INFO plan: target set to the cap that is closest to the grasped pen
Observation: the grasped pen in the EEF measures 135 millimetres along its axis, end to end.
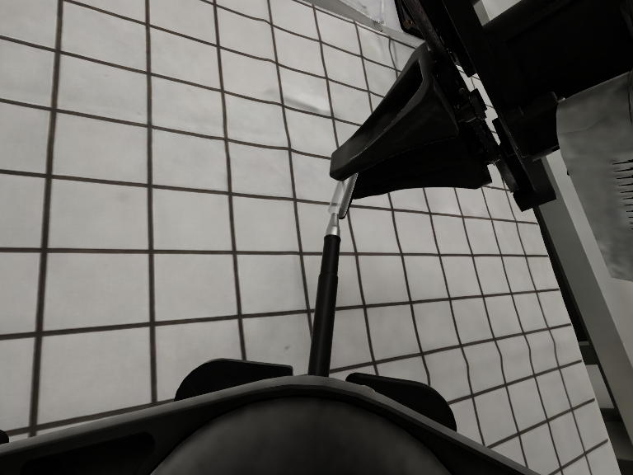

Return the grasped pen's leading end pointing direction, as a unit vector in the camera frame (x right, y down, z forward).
[0.11, -0.83, 0.54]
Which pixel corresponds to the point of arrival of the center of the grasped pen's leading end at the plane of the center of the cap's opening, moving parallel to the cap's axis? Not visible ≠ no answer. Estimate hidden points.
(336, 208)
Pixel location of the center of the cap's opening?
(336, 212)
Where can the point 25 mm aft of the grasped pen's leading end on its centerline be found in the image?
(330, 255)
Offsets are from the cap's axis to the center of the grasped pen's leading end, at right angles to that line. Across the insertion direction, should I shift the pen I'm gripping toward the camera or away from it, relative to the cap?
I should shift it away from the camera.
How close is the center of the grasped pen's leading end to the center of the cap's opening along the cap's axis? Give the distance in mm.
4.1 mm
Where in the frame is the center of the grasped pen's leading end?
(334, 214)
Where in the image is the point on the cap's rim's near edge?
(338, 207)
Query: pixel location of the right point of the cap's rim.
(344, 214)
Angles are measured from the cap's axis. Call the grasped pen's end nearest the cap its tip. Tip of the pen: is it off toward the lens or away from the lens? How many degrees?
Away from the lens, 3°
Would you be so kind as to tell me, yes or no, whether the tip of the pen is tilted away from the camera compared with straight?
Yes
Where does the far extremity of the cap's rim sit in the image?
(335, 216)
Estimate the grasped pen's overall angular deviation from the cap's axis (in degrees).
10
